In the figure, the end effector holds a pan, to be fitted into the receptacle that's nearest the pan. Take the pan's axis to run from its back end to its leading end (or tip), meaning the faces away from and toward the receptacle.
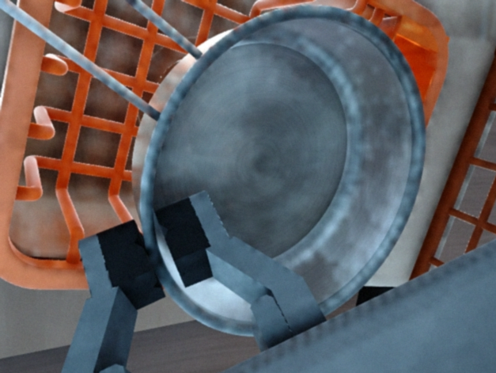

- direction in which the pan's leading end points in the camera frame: [-0.49, -0.30, 0.82]
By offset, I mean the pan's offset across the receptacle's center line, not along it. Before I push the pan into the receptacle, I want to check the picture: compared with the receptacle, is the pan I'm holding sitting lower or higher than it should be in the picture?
lower
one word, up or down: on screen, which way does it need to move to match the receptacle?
up
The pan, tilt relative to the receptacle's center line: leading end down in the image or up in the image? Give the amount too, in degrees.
down, 1°
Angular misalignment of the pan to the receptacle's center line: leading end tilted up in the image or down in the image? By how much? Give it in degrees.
down, 1°
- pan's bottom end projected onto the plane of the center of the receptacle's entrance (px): [253, 160]
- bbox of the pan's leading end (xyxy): [134, 29, 354, 276]
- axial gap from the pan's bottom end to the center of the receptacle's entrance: 3 mm
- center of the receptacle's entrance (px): [269, 131]
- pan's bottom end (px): [257, 162]
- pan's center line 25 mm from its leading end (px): [299, 183]
